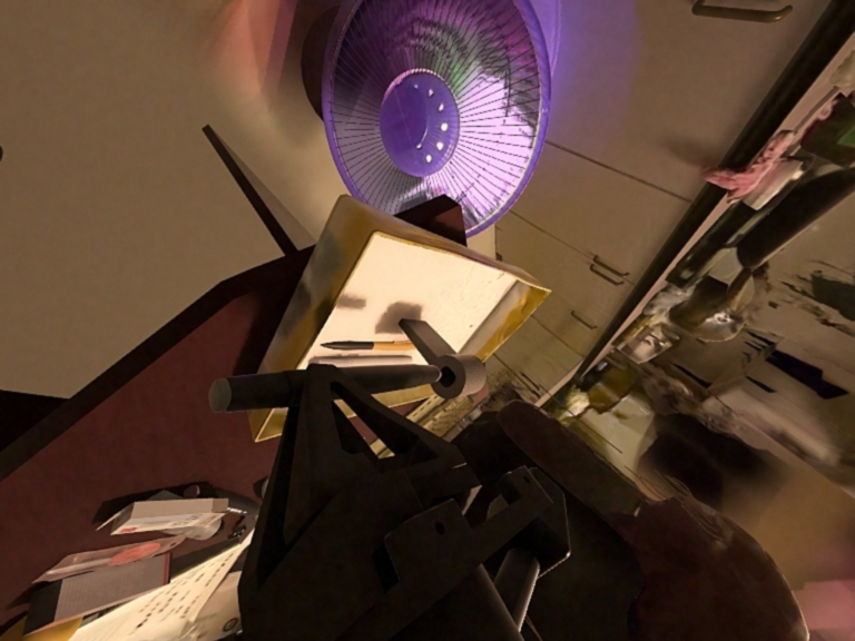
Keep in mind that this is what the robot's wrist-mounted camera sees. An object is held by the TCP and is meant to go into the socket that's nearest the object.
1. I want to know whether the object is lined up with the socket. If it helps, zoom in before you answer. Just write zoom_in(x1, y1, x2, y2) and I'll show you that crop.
zoom_in(360, 330, 490, 460)
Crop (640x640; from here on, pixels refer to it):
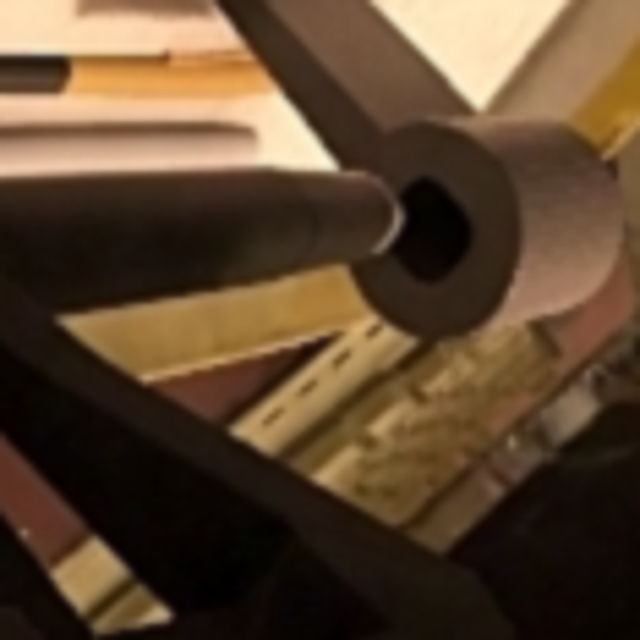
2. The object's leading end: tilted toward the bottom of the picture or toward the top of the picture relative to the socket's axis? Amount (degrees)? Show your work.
Leading end at [371, 214]
50 mm back along its center line: [155, 235]
If it were straight, that would be at [156, 243]
The difference has a component of 8.1 px toward the top of the picture
At about 7.85 px/mm, that's 8.1 / 7.85 = 1.0 mm
Its rear end leans asin(1.0 / 50) = 1° that way, so its leading end points toward the bottom of the picture
Final answer: 1° down
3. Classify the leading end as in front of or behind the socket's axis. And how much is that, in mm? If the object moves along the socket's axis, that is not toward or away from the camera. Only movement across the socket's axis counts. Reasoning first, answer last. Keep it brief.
Leading end at [371, 214], socket at [426, 230]
Gap along the axis ≈ 29.9 mm
Pushed straight in, it lands at [467, 201]
Its miss has a component of 44.8 px toward the viewer
Scale that way ≈ 4.82 px/mm
Offset = 44.8 / 4.82 = 9.3 mm
Final answer: 9.3 mm in front
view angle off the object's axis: 35°
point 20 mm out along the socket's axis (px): [363, 241]
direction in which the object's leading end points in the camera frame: [0.59, 0.09, 0.80]
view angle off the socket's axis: 33°
